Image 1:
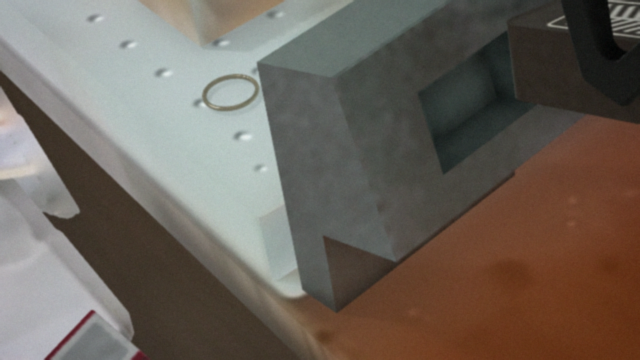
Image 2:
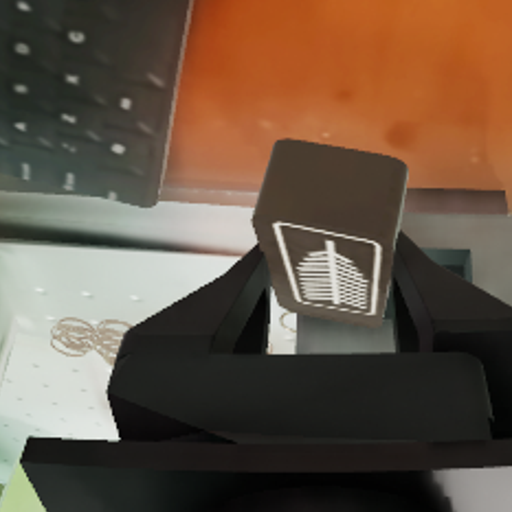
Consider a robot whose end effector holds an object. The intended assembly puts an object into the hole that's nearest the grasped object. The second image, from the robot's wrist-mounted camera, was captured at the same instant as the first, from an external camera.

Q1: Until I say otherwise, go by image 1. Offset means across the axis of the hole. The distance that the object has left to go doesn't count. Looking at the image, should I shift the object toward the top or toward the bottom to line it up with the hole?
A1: Shift it toward the bottom of the image.

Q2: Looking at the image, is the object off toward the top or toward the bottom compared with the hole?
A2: It's off toward the top of the image.

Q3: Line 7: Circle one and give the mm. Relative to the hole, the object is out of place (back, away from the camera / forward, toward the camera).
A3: Back, away from the camera, 19.7 mm

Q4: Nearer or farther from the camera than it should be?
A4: farther

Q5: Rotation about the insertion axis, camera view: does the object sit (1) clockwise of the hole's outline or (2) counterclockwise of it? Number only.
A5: 1

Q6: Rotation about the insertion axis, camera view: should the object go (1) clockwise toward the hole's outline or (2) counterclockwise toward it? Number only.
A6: 2
